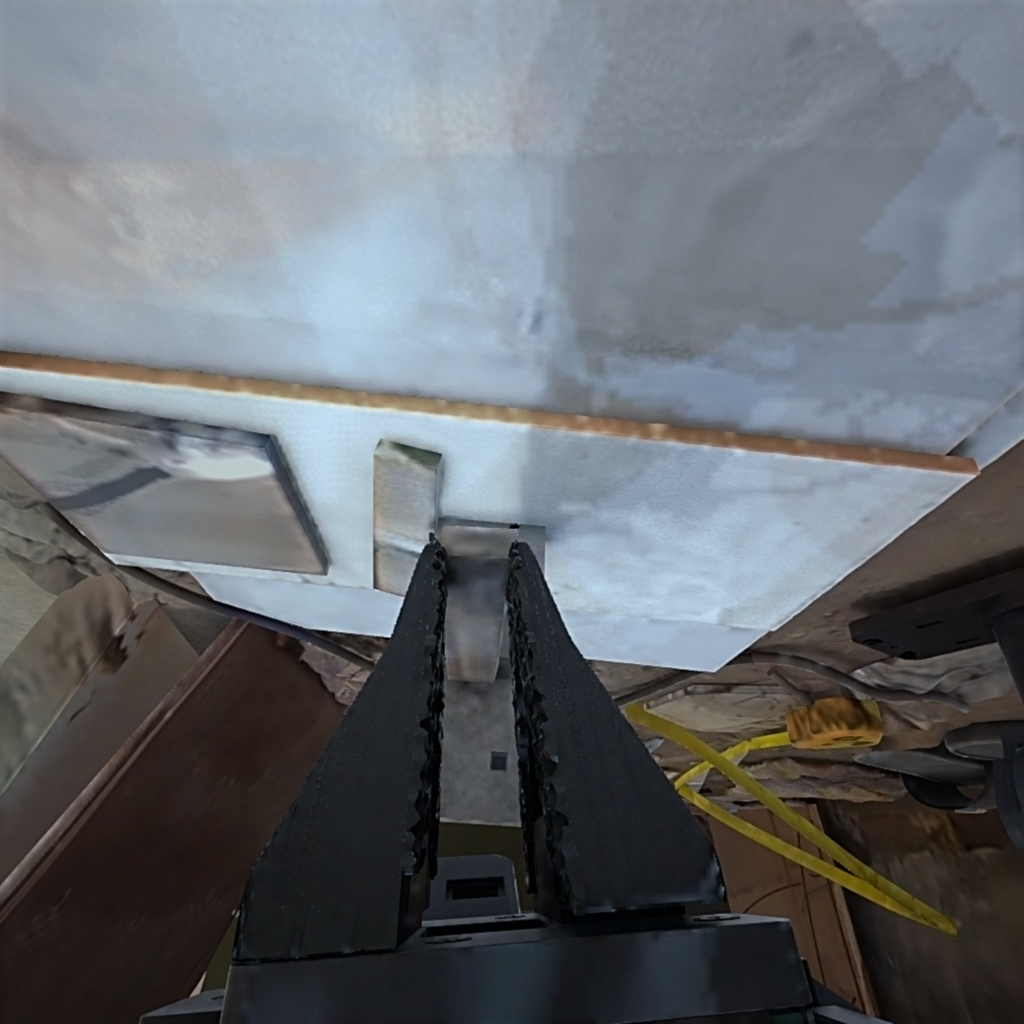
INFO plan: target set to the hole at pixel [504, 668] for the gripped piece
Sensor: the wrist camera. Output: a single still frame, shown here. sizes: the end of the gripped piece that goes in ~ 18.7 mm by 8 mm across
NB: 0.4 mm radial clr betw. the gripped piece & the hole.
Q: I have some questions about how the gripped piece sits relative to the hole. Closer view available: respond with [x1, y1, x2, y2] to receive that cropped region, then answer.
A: [360, 530, 580, 750]
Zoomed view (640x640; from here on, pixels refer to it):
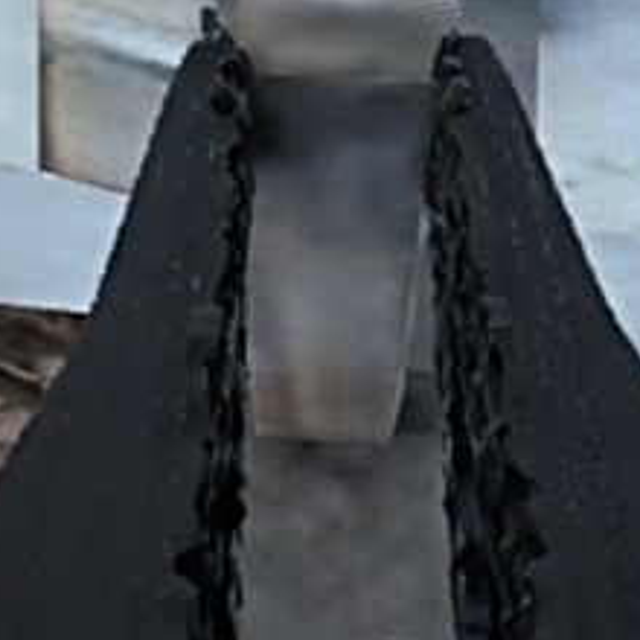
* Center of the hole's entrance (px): (420, 401)
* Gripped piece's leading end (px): (329, 413)
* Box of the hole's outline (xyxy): [347, 366, 492, 438]
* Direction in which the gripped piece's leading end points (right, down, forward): [-0.06, 0.53, 0.85]
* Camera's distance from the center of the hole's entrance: 22.7 cm
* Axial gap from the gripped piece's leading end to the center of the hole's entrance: 1 mm
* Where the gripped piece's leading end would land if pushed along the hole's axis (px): (329, 415)
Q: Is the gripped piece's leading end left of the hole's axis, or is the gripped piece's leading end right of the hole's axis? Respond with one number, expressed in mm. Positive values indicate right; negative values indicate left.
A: -12
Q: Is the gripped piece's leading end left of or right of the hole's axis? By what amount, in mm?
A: Left, 12 mm
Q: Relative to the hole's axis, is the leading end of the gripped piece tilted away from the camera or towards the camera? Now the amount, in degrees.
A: Away, 1°
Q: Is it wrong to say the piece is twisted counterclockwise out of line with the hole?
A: Yes
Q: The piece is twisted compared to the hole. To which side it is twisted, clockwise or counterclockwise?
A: Clockwise
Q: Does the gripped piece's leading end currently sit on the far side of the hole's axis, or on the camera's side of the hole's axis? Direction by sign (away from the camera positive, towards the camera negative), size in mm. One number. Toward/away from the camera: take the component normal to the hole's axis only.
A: -3
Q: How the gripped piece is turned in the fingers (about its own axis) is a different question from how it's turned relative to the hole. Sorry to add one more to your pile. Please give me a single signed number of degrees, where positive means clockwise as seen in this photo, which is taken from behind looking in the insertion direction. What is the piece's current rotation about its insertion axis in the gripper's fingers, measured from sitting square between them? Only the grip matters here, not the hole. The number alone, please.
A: 9
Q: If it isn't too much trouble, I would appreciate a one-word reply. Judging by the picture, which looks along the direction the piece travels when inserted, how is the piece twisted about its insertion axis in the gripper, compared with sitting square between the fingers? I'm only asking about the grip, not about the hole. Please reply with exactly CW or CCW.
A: CW
